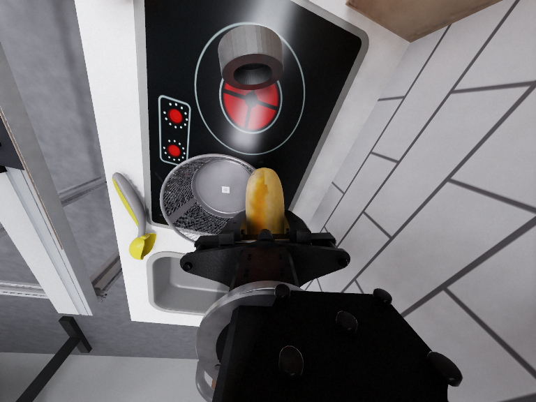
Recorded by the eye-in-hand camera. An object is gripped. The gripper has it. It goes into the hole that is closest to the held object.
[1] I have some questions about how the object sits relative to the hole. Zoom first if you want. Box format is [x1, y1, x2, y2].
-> [180, 0, 460, 280]
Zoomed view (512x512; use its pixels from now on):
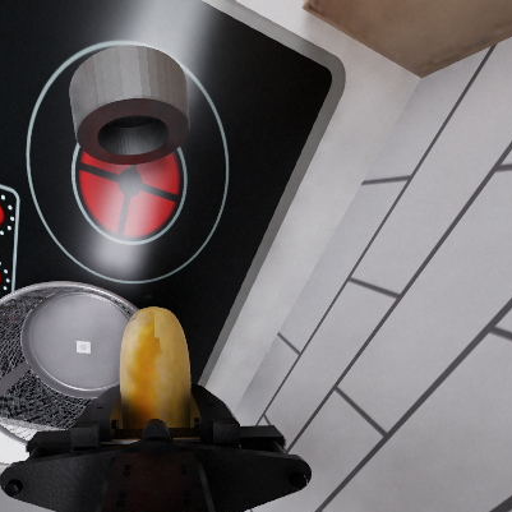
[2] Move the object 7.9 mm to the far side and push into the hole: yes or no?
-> No. That move goes the wrong way. Swing the object's back end 4.5° right, pivoting on its leading end. Move the object 7.9 mm to the near side. Then push it straight in.
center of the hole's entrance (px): [133, 137]
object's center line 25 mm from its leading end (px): [154, 356]
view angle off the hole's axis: 63.3°
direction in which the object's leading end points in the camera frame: [-0.03, -0.98, -0.21]
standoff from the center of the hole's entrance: 68.4 mm
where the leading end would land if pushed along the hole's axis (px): [135, 148]
